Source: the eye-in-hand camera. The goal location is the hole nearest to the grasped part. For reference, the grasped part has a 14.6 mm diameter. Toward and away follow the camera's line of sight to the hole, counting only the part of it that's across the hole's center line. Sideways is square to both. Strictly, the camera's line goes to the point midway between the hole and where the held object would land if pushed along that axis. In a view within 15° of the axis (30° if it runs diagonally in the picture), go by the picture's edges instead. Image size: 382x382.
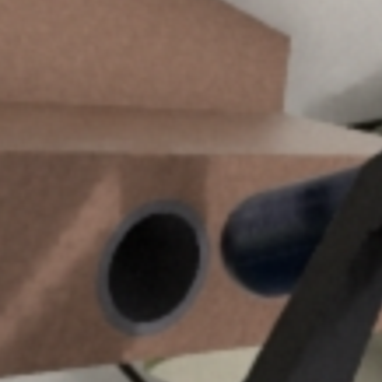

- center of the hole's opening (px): [155, 267]
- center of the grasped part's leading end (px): [244, 249]
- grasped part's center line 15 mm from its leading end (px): [315, 233]
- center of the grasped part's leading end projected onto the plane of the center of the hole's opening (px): [179, 226]
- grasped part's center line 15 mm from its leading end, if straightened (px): [314, 274]

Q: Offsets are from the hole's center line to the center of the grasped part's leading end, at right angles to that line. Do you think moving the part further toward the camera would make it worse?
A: No

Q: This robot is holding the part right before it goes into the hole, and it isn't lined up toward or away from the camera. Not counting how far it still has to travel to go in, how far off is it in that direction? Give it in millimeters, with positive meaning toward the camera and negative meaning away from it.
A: -1 mm
